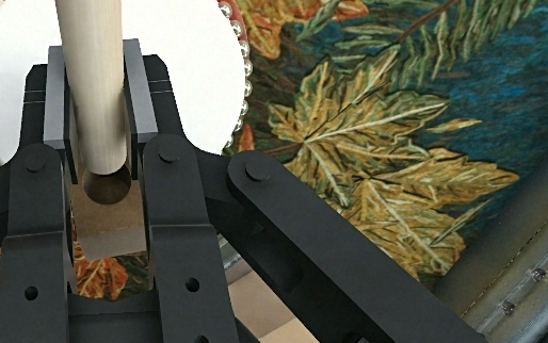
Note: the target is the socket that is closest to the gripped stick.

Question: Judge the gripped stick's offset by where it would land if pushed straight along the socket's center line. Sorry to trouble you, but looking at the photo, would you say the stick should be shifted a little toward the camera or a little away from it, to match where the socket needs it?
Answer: away
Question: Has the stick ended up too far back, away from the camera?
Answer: No
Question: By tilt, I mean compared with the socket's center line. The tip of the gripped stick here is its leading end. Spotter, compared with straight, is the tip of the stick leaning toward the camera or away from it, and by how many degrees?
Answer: Toward the camera, 14°
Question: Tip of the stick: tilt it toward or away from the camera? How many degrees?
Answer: Away, 14°
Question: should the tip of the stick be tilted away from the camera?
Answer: yes
